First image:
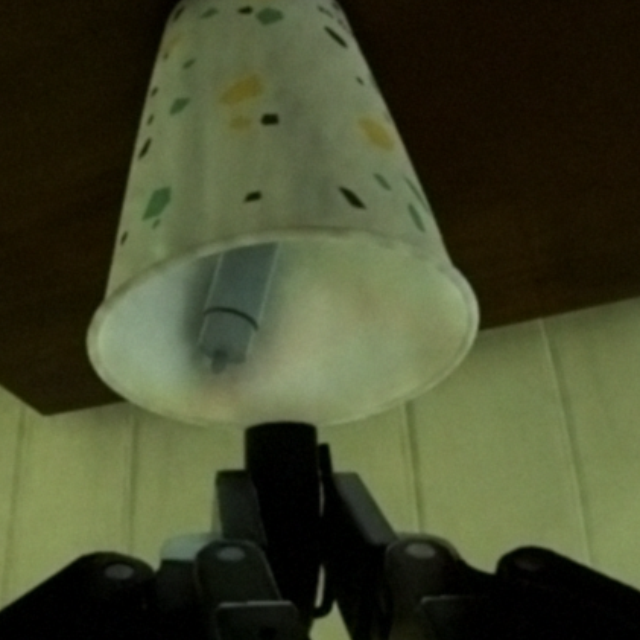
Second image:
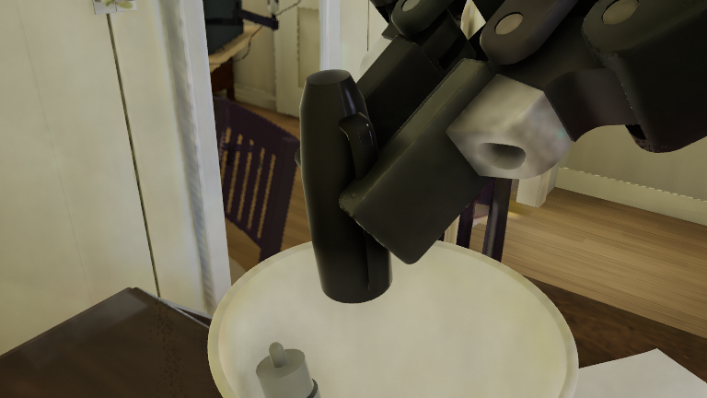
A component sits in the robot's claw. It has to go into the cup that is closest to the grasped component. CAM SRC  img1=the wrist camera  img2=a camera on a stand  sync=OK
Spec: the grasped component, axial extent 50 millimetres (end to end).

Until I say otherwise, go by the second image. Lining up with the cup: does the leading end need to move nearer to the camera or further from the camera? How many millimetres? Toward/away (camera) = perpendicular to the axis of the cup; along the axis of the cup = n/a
Further, 5 mm

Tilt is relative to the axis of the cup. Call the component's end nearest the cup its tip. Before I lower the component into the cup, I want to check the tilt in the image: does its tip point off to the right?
Yes

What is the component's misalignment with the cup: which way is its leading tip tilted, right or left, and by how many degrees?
Right, 6.3 degrees

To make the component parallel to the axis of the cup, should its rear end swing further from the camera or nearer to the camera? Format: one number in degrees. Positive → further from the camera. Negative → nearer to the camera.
5.3

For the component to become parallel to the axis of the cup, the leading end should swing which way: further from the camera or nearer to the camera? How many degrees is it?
Nearer, 5.3 degrees
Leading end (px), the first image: (280, 431)
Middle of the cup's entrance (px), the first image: (282, 352)
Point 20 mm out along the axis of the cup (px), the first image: (286, 433)
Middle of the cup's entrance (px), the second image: (388, 319)
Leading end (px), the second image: (356, 278)
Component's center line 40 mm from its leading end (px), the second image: (334, 120)
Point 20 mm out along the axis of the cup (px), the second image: (391, 251)
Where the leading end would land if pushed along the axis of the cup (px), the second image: (356, 331)
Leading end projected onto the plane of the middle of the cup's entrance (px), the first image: (278, 372)
